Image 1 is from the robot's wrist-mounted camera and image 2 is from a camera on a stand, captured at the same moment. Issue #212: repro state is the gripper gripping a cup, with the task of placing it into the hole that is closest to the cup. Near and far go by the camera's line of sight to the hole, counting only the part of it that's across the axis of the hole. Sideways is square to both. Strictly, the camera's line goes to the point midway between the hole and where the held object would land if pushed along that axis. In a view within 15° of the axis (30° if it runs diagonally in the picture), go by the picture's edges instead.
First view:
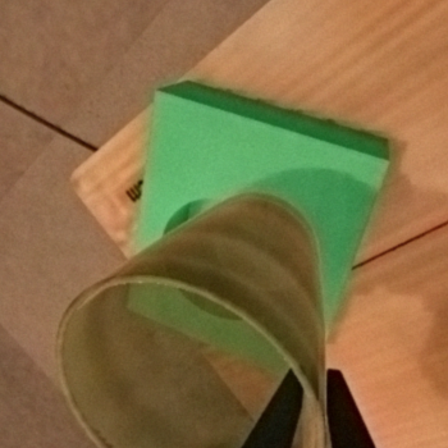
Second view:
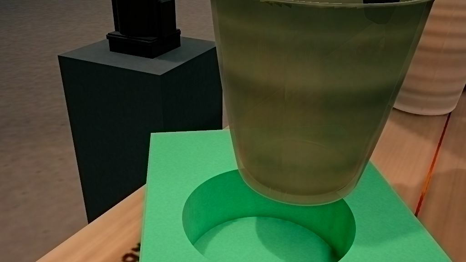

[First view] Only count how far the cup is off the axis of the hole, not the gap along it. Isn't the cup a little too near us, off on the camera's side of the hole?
Yes
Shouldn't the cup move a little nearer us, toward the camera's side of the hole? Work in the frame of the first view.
No
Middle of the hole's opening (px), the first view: x=223, y=261
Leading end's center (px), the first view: x=262, y=242
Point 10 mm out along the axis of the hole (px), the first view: x=215, y=273
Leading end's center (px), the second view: x=296, y=171
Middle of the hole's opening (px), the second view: x=267, y=213
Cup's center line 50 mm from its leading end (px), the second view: x=308, y=67
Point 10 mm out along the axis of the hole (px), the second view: x=269, y=193
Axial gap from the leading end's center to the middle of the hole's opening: 5 mm
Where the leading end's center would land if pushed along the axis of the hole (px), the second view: x=295, y=180
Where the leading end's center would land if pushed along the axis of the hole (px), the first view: x=265, y=237
